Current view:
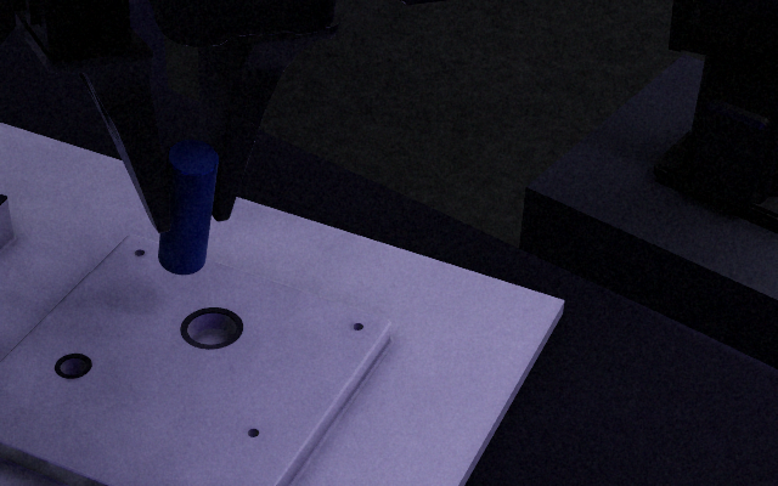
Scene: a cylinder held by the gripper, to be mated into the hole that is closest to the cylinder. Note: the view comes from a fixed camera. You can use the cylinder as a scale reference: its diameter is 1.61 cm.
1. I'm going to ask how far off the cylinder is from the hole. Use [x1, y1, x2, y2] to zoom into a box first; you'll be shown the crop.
[10, 40, 310, 340]
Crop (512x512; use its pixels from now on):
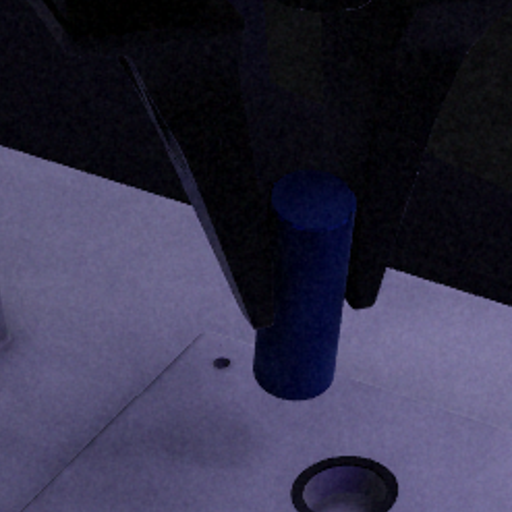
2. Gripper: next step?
Swing the cylinder's top 7.1 deg left and 10.7 deg away from the camera, pivoting on its leading end. Move the cylinder 8 mm right and 5 mm toward the camera. Then guide it straight in.
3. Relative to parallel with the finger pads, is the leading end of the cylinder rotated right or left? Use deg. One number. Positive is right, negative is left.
-0.5
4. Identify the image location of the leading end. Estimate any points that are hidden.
(293, 371)
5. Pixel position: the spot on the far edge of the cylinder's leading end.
(292, 341)
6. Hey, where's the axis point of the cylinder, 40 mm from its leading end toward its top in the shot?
(308, 232)
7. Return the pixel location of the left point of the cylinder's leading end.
(252, 371)
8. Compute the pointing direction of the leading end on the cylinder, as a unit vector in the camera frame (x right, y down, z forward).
[-0.18, 0.66, 0.73]
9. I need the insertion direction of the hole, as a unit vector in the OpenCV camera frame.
[-0.03, 0.78, 0.62]
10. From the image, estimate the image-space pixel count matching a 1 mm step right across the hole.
4.9
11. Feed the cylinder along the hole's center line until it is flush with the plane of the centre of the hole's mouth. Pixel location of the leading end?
(302, 478)
